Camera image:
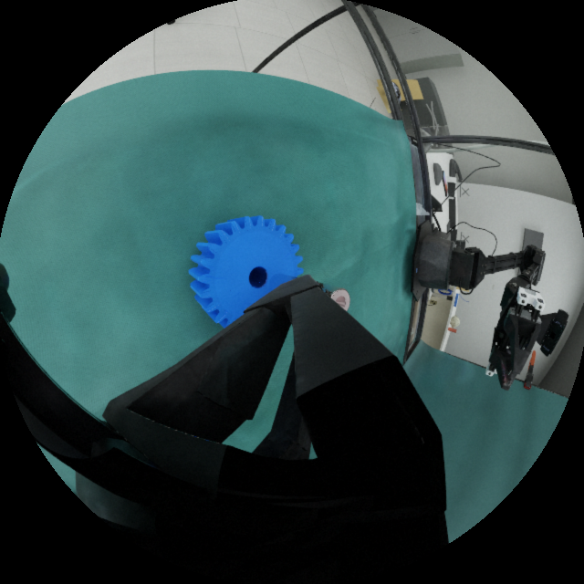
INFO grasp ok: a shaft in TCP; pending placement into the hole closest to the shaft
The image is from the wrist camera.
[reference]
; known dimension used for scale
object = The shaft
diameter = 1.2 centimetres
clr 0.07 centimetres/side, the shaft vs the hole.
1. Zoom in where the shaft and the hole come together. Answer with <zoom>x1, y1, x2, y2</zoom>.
<zoom>220, 220, 320, 320</zoom>
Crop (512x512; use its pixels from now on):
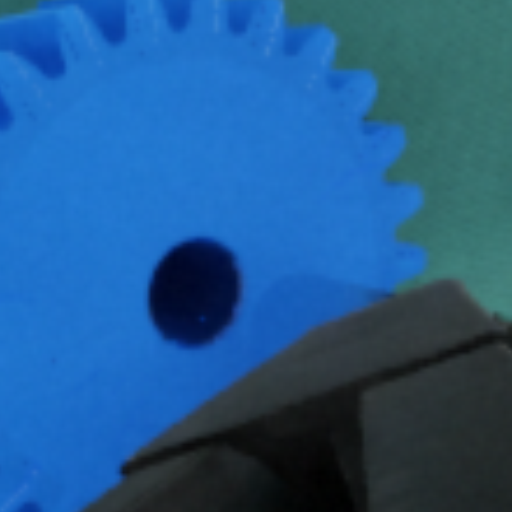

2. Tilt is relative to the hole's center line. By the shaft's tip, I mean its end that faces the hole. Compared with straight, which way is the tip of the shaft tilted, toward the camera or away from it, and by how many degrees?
Away from the camera, 8°
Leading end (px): (296,324)
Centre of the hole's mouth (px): (197,293)
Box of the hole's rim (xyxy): [151, 242, 241, 345]
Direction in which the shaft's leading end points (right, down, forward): [-0.53, -0.19, 0.83]
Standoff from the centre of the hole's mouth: 21.8 mm
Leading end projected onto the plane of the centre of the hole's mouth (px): (197,292)
